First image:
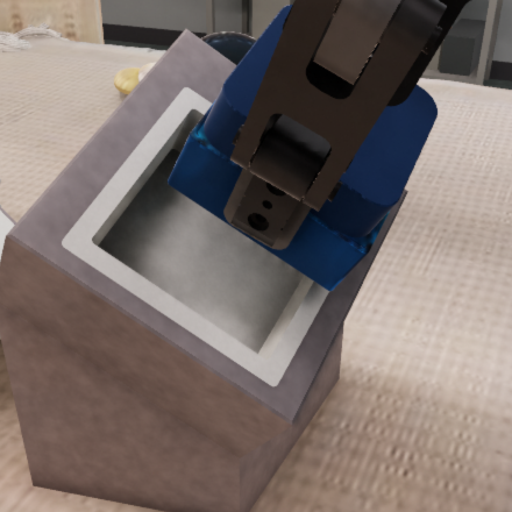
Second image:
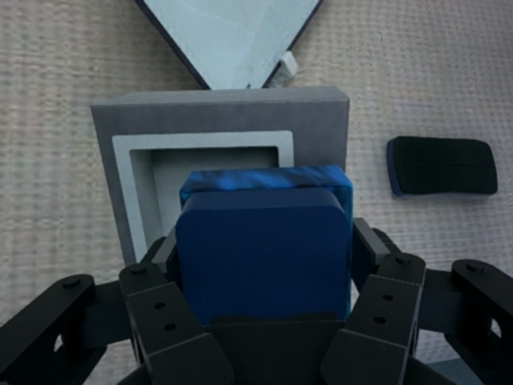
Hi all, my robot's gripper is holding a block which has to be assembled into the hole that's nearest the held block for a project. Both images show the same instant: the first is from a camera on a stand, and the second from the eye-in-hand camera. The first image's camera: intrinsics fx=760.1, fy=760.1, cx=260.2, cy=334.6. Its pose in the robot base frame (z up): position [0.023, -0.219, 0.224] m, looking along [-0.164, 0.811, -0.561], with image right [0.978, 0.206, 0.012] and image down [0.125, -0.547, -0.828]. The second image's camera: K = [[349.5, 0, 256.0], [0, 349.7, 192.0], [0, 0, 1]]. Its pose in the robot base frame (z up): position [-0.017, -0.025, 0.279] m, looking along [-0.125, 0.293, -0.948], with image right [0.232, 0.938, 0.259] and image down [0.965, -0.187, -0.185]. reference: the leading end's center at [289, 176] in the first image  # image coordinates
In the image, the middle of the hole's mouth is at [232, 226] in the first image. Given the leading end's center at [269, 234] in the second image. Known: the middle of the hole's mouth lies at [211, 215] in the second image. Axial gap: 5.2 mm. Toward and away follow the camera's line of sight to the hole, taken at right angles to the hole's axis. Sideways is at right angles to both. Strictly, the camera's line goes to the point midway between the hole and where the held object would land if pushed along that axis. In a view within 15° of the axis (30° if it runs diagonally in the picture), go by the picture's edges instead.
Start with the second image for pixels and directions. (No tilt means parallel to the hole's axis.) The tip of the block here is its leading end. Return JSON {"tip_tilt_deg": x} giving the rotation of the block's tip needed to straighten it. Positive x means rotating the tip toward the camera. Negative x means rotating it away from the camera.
{"tip_tilt_deg": 3}
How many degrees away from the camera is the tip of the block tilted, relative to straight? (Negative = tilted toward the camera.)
3°
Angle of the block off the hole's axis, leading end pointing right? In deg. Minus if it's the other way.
-3
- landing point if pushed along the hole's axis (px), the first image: [283, 184]
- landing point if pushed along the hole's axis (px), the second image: [269, 228]
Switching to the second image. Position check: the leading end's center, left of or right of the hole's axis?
right
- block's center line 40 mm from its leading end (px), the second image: [272, 285]
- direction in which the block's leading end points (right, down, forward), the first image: [-0.38, 0.44, 0.81]
